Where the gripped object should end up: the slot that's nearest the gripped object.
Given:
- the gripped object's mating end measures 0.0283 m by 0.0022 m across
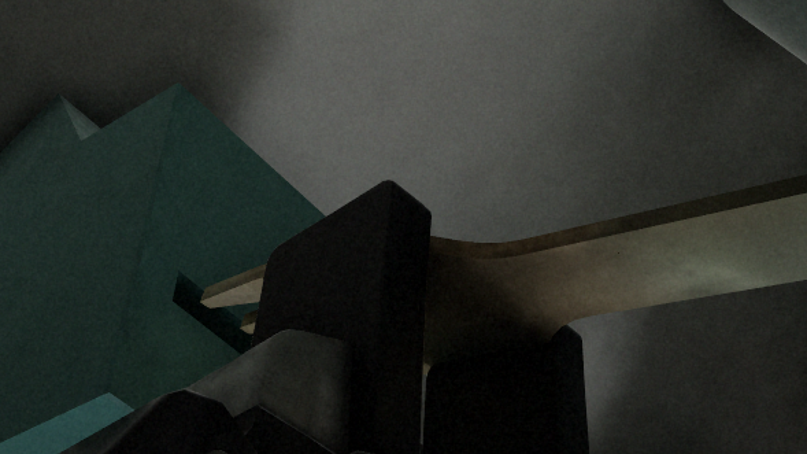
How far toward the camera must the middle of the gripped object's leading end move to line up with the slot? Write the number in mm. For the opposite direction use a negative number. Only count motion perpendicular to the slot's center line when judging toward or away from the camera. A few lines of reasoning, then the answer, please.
Leading end at (265, 336), slot at (249, 344)
Gap along the axis ≈ 5.0 mm
Pushed straight in, it lands at (239, 348)
Its miss has a component of 11.4 px toward the camera
Scale that way ≈ 4.02 px/mm
Offset = 11.4 / 4.02 = 2.8 mm
So: -2.8
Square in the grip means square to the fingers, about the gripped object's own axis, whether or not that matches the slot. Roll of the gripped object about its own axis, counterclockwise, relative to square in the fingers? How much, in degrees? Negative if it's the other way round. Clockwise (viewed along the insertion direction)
1
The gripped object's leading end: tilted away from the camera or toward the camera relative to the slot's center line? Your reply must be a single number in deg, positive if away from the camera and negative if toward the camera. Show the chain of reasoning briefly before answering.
If it were straight, the gripped object would be seen about 56° from end-on
It's seen about 40° from end-on
Its tail end leans 56 - 40 = 16° toward the camera, so its leading end points away from the camera
So: 16
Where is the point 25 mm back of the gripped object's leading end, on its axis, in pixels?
(388, 312)
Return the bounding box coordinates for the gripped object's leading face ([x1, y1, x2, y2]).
[198, 287, 328, 383]
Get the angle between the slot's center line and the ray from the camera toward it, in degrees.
55°
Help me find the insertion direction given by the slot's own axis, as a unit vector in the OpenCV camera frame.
[-0.79, 0.42, 0.45]
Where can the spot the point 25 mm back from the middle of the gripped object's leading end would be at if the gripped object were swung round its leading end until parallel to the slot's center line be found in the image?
(406, 272)
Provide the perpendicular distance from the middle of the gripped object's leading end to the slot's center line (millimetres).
2.8 mm
